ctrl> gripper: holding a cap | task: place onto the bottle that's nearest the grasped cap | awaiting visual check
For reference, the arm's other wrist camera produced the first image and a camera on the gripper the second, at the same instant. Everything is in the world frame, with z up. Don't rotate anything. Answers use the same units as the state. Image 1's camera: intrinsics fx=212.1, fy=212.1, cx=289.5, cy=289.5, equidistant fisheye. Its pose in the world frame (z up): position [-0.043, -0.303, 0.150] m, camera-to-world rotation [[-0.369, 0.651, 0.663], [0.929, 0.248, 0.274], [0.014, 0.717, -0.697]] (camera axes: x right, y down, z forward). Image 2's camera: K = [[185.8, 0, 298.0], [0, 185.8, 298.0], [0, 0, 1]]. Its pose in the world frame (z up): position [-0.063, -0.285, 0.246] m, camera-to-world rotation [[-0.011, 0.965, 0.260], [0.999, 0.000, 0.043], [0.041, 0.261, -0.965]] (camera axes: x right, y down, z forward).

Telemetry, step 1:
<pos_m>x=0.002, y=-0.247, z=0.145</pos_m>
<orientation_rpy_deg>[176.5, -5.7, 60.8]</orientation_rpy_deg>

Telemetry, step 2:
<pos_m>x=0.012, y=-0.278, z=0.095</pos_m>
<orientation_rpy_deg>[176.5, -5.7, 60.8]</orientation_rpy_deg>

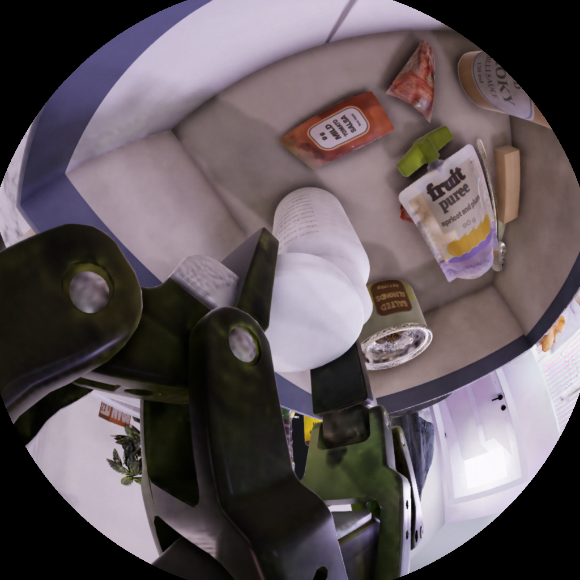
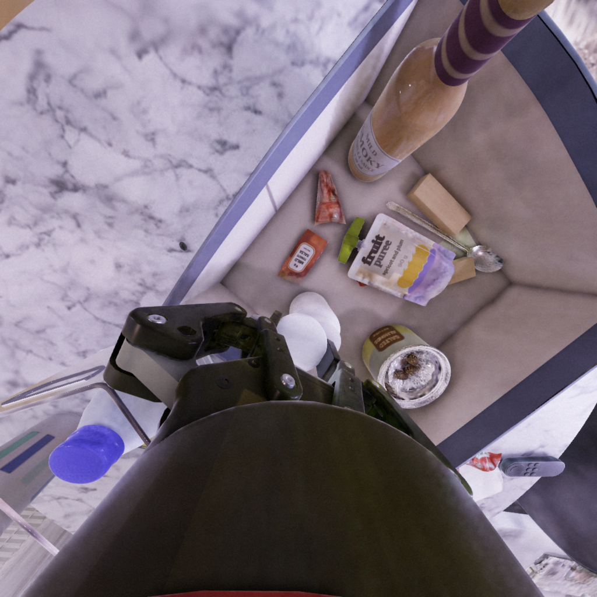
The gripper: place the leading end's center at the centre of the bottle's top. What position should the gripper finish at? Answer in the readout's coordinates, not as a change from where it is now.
x=0.018, y=-0.259, z=0.088

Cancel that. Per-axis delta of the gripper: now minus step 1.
x=0.010, y=-0.031, z=-0.050
